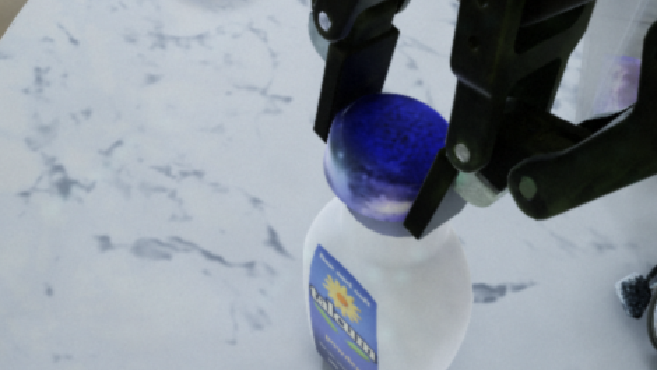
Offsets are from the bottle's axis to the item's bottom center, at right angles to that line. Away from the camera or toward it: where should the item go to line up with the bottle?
Toward it

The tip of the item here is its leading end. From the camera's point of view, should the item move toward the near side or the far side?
Toward the near side.

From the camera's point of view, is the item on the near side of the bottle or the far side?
The far side.

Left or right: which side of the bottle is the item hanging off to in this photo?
left

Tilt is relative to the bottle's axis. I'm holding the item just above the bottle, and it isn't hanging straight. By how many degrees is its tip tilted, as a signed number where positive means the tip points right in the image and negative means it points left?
-9.4°

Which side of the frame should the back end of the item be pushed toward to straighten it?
Left
